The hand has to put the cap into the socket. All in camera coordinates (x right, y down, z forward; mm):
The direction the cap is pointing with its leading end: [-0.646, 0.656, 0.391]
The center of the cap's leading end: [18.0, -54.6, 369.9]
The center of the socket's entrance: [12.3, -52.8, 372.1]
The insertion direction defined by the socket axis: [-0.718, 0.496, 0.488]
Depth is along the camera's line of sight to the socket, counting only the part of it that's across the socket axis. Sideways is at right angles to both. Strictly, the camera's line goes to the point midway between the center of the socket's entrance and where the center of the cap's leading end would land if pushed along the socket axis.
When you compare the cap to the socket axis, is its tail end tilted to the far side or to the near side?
far side
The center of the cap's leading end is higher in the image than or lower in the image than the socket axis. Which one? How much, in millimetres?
lower, 1.9 mm
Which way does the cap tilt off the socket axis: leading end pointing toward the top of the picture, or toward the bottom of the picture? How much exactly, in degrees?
down, 9°
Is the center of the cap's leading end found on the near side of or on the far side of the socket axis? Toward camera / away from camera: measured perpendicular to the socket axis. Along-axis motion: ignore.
far side
